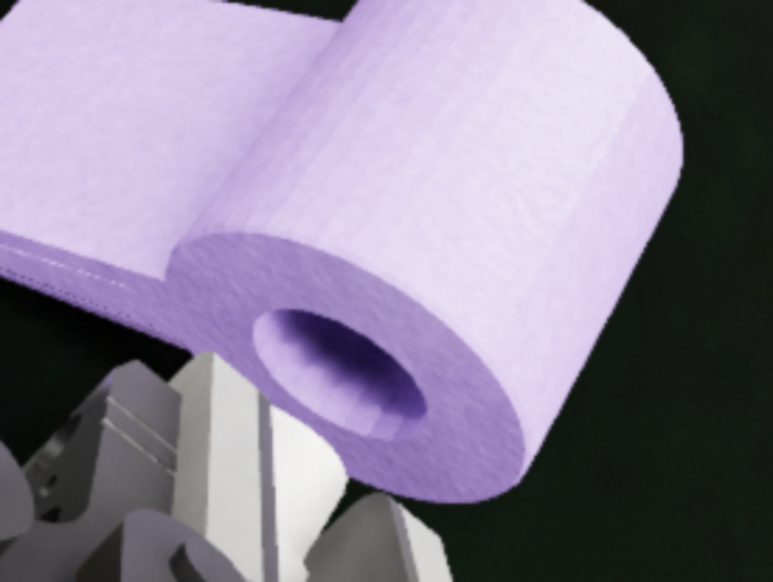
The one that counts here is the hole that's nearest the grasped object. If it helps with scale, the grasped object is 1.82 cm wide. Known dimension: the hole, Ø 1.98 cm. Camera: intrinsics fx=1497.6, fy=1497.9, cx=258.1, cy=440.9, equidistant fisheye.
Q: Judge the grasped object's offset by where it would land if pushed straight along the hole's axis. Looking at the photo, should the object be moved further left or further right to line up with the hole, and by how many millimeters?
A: Further right, 1.3 mm

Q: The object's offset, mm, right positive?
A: -1.3 mm

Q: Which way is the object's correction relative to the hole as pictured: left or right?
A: Right

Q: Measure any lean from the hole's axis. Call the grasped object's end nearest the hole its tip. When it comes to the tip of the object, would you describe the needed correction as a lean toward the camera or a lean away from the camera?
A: Away

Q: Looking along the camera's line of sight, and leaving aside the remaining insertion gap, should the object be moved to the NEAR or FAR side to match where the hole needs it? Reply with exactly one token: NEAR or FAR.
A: FAR

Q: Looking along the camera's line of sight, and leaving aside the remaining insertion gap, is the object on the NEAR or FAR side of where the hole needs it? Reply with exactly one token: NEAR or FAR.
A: NEAR
